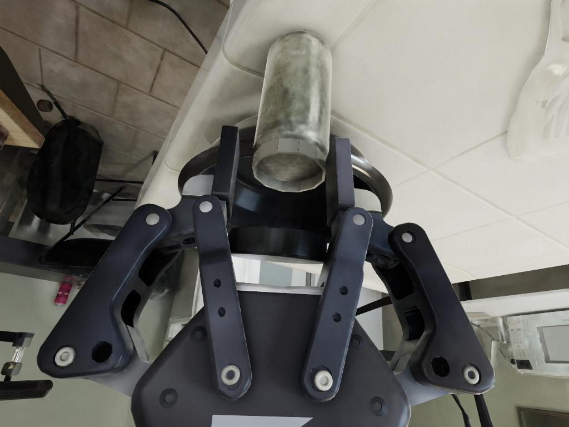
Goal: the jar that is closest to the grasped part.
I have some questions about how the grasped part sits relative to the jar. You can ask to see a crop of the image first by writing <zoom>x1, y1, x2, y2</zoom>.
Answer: <zoom>180, 110, 390, 320</zoom>
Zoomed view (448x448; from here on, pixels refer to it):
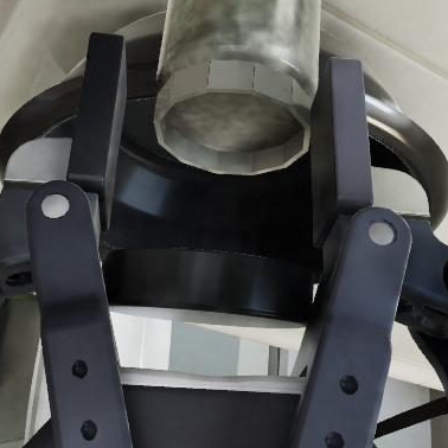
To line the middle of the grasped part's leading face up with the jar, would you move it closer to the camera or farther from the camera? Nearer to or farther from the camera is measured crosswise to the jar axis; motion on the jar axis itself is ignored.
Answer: Farther
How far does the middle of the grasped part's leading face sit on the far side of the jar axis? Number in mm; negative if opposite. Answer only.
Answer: -6.2
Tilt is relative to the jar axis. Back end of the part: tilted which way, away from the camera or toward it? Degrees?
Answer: Away from the camera, 14.1°
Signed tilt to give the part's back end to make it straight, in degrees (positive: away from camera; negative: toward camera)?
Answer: -14.1°
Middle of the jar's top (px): (232, 136)
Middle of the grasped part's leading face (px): (208, 266)
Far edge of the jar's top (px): (228, 175)
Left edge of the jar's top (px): (153, 128)
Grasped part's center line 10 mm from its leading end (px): (204, 313)
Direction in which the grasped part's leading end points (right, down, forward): [0.09, -0.98, 0.20]
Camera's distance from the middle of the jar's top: 16.9 cm
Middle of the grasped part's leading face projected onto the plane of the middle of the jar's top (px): (223, 120)
